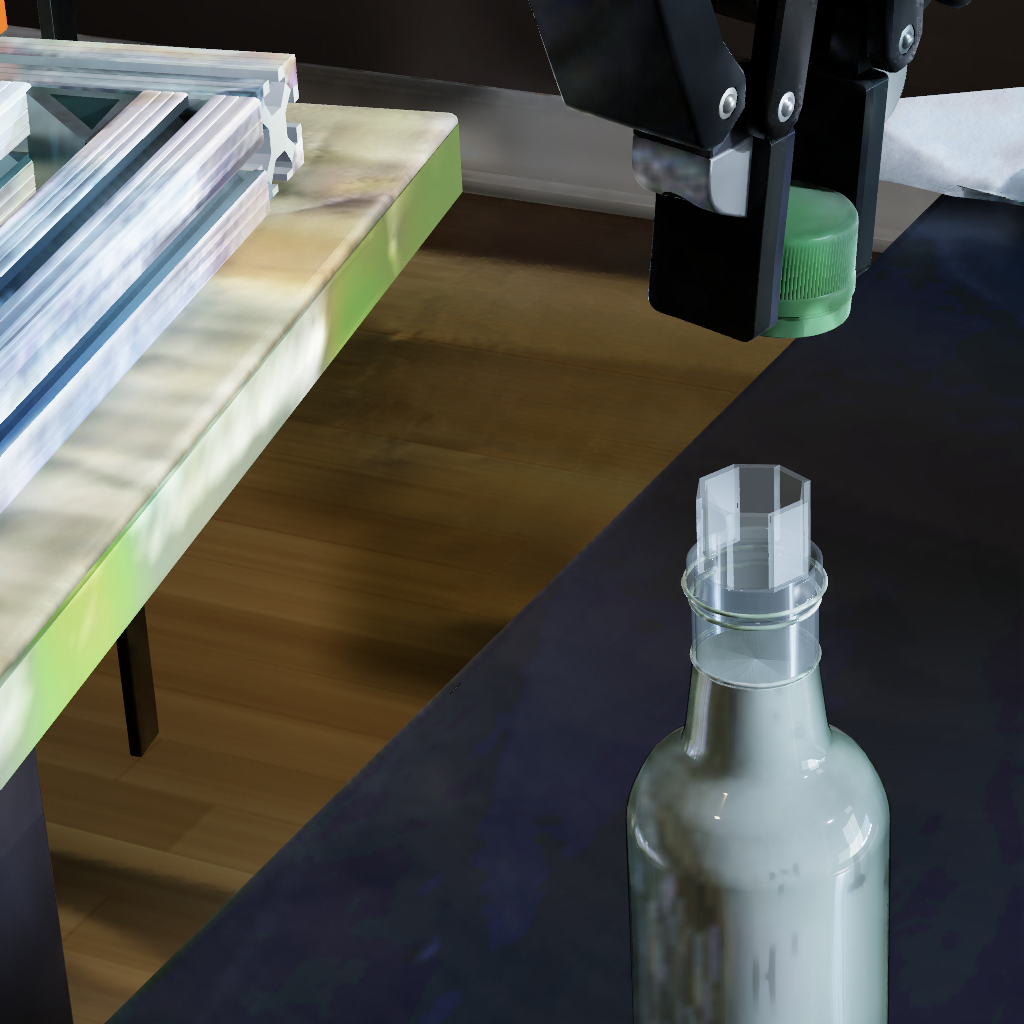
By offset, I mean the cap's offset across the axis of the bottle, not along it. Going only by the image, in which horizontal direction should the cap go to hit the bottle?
Leftward
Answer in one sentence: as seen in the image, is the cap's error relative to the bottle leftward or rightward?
Its error is rightward.
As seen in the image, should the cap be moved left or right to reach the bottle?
Left
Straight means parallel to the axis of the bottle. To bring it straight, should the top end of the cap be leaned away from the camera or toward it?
Lean it 2 degrees away from the camera.
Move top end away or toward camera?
away
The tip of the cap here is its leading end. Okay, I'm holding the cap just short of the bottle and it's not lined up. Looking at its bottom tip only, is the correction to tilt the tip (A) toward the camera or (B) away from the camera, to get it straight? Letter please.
A
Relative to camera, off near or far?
Far
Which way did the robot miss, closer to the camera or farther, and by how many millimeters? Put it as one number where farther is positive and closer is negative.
+11 mm
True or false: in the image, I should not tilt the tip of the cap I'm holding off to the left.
True
